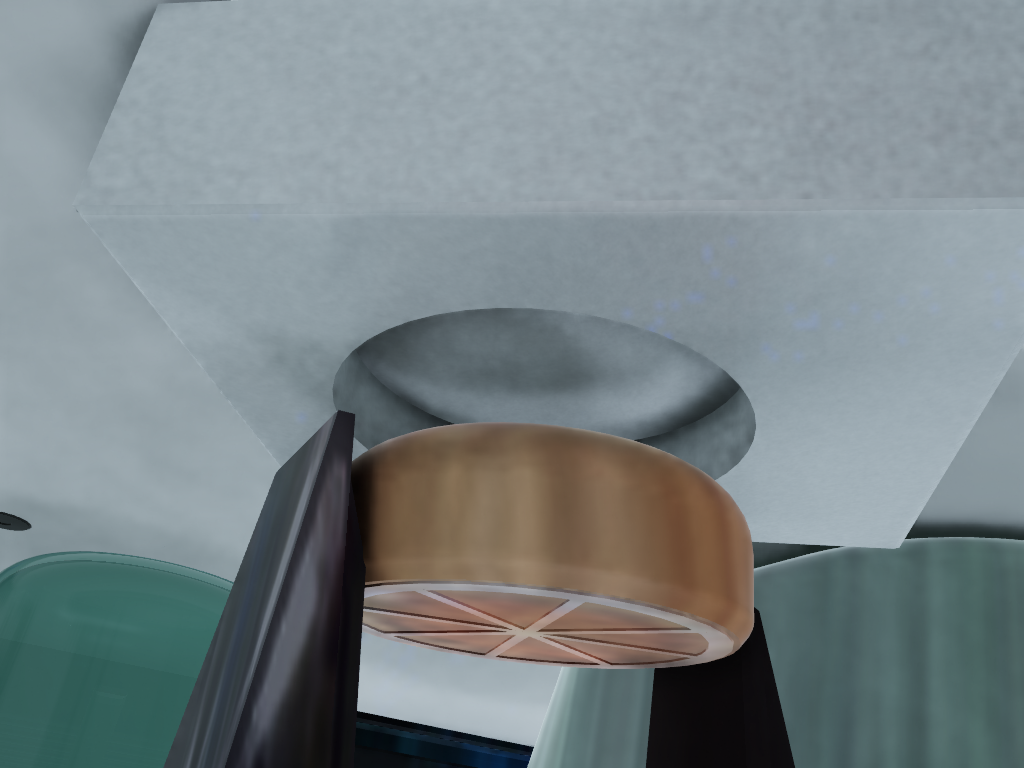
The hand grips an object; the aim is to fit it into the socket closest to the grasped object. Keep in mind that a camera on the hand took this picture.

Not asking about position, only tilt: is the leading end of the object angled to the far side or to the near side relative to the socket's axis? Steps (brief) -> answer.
Leading end at (540, 482)
20 mm back along its center line: (526, 630)
If it were straight, that would be at (526, 627)
The difference has a component of 3.7 px to the far side
At about 2.14 px/mm, that's 3.7 / 2.14 = 1.7 mm
Its rear end leans asin(1.7 / 20) = 5° that way, so its leading end points to the near side
Final answer: Near side
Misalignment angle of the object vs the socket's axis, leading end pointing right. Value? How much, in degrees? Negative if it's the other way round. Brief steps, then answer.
Leading end at (540, 482)
20 mm back along its center line: (526, 630)
If it were straight, that would be at (526, 627)
The difference has a component of 0.8 px right
At about 7.9 px/mm, that's 0.8 / 7.9 = 0.1 mm
Its rear end leans asin(0.1 / 20) = 0° that way
Final answer: 0
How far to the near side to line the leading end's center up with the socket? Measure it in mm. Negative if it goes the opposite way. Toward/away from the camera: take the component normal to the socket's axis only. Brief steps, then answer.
Leading end at (540, 482), socket at (540, 427)
Gap along the axis ≈ 9.7 mm
Pushed straight in, it lands at (546, 419)
Its miss has a component of 8.3 px to the near side
Scale that way ≈ 3.23 px/mm
Offset = 8.3 / 3.23 = 2.6 mm
Final answer: -2.6
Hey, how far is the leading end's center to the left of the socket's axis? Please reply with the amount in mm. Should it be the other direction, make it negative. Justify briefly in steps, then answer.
Leading end at (540, 482), socket at (540, 427)
Gap along the axis ≈ 9.7 mm
Pushed straight in, it lands at (546, 419)
Its miss has a component of 4.9 px right
Scale that way ≈ 7.03 px/mm
Offset = 4.9 / 7.03 = 0.7 mm
Final answer: -0.7
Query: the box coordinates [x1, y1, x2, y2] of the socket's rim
[332, 308, 754, 508]
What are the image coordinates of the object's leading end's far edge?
(535, 530)
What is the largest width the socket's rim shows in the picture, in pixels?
424 px
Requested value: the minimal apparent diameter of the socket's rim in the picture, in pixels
196 px
